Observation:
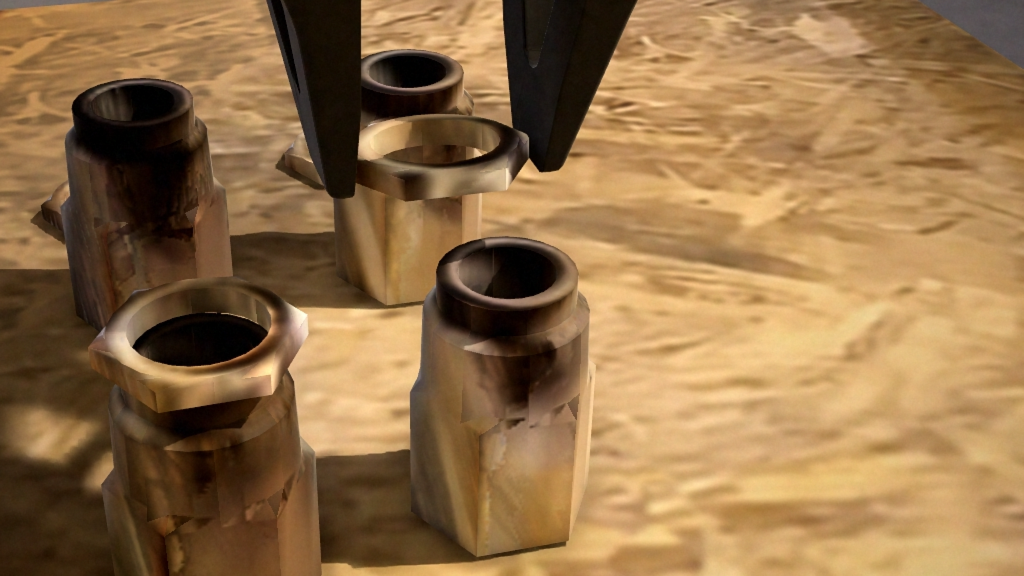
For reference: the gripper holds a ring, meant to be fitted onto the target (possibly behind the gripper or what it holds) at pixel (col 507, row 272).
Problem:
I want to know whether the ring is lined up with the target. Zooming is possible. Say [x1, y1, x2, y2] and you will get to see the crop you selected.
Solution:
[300, 0, 720, 420]
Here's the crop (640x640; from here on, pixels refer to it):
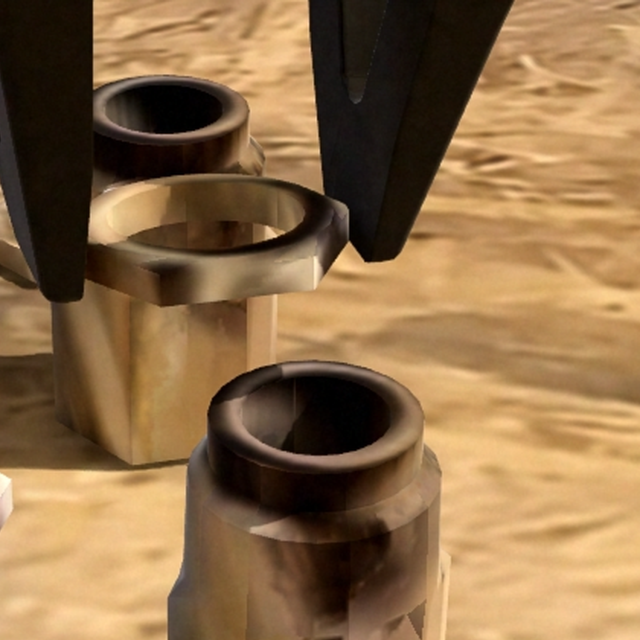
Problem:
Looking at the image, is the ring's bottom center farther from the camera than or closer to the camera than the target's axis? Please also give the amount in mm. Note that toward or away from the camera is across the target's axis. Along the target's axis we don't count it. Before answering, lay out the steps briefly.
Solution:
Bottom at [207, 253], target at [316, 415]
Gap along the axis ≈ 12.9 mm
Pushed straight on, it lands at [207, 367]
Its miss has a component of 46.4 px farther from the camera
Scale that way ≈ 5.22 px/mm
Offset = 46.4 / 5.22 = 8.9 mm
Answer: 8.9 mm farther
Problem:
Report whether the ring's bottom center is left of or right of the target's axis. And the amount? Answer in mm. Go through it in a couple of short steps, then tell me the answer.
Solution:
Bottom at [207, 253], target at [316, 415]
Gap along the axis ≈ 12.9 mm
Pushed straight on, it lands at [207, 367]
Its miss has a component of 109.4 px left
Scale that way ≈ 10.12 px/mm
Offset = 109.4 / 10.12 = 10.8 mm
Answer: 10.8 mm left
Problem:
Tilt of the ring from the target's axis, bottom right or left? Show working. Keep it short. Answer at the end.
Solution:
Bottom at [207, 253]
10 mm back along its center line: [204, 154]
If it were straight, that would be at [207, 159]
The difference has a component of 3.9 px left
At about 10.5 px/mm, that's 3.9 / 10.5 = 0.4 mm
Its back end leans asin(0.4 / 10) = 2° that way, so its bottom points right
Answer: right
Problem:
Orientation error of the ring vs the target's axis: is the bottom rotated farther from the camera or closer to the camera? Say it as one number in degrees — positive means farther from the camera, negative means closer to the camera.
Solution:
-7
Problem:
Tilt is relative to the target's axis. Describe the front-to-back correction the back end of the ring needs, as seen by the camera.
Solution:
Leaning toward the camera
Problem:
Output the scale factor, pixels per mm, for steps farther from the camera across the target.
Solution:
5.4
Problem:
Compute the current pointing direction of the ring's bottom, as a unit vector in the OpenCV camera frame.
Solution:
[0.01, 0.91, 0.42]
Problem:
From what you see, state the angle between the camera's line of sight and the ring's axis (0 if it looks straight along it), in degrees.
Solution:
70
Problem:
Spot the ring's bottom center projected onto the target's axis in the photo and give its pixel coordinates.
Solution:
[319, 299]
